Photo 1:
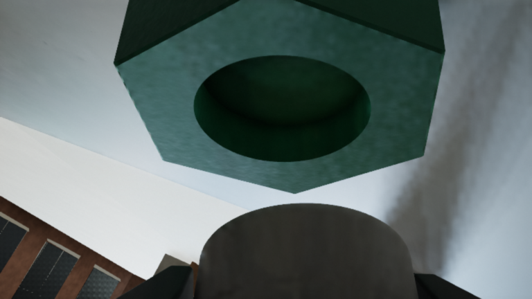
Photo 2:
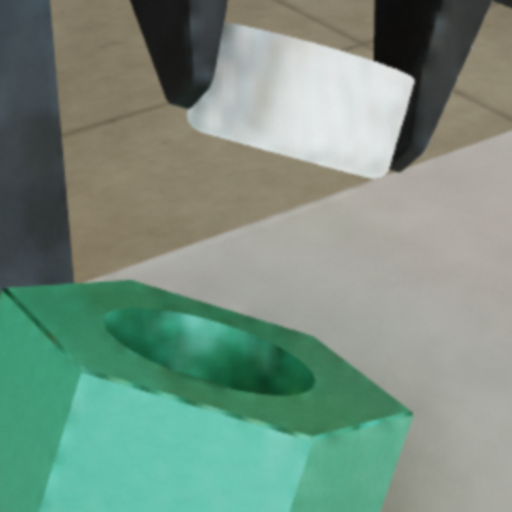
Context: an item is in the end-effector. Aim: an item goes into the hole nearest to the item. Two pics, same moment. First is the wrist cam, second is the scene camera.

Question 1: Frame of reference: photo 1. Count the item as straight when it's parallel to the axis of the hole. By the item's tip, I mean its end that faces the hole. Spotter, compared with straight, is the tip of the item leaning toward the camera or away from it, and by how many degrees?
Away from the camera, 9°
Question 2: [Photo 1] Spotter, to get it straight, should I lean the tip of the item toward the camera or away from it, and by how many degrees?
Toward the camera, 9°
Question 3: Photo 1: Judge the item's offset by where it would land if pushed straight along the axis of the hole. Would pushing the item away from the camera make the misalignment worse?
No
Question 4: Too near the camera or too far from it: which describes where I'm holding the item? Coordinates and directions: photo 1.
Too near the camera.
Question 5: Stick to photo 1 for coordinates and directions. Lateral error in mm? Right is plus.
5 mm
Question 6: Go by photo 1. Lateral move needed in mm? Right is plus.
-5 mm
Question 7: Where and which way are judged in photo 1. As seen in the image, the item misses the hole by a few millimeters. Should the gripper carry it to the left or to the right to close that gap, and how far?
To the left, 5 mm
